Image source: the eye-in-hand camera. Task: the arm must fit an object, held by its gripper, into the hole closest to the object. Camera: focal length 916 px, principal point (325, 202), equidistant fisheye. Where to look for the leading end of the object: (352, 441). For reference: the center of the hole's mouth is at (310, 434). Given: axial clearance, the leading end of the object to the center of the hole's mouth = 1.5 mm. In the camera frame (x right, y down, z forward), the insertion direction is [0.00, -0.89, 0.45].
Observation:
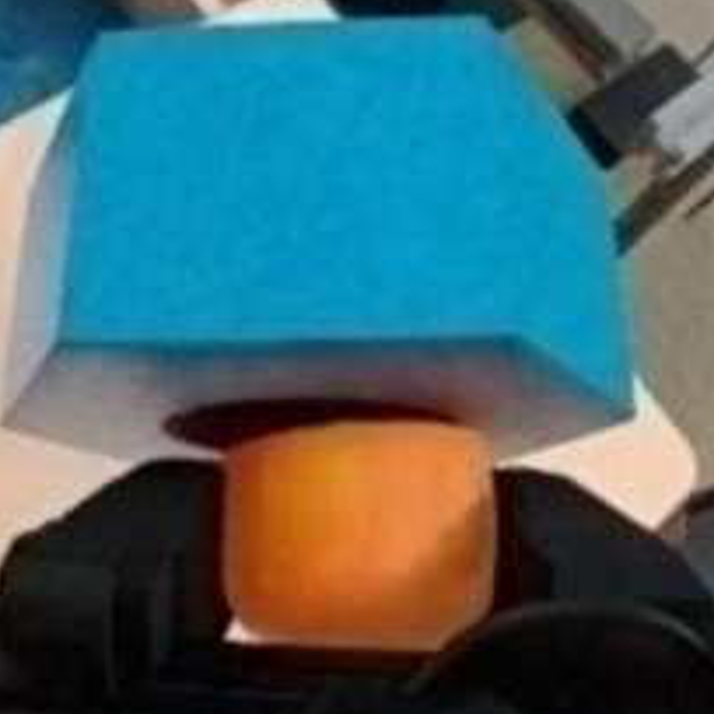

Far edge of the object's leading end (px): (350, 463)
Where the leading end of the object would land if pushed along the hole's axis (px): (352, 430)
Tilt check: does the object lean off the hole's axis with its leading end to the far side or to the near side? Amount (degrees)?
Near side, 0.5°
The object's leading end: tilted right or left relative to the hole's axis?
Left
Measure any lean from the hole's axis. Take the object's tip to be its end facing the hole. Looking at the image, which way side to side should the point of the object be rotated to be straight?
Right
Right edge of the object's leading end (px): (479, 431)
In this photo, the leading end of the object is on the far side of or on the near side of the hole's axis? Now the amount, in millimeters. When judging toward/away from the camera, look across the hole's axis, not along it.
Can't tell exactly from this view: somewhere between 8.0 mm to the near side and 2.0 mm to the far side. A closer look or another angle would help.
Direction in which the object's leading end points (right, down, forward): [-0.06, -0.89, 0.44]
